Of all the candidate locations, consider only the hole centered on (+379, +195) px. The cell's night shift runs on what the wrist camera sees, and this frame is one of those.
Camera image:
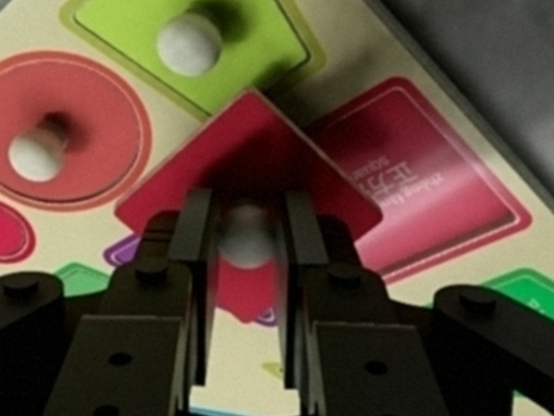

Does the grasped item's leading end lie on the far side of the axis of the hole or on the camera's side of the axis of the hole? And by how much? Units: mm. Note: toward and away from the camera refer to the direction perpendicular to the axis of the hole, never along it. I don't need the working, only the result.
0.2 mm to the camera's side

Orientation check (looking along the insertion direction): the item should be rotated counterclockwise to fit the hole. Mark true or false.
False

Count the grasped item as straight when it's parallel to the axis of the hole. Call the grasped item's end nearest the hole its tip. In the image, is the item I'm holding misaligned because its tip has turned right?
No

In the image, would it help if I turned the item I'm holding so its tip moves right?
Yes

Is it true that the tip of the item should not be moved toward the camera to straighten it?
No

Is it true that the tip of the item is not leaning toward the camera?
Yes
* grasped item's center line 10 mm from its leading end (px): (247, 234)
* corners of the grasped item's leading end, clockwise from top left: (112, 204), (249, 81), (384, 210), (246, 317)
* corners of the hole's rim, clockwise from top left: (248, 172), (398, 85), (521, 220), (364, 285)
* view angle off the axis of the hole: 42.9°
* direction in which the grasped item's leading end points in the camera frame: [0.03, -0.35, 0.94]
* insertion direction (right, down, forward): [0.23, -0.52, 0.82]

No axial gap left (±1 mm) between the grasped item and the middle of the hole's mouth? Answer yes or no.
no
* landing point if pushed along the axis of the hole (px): (259, 168)
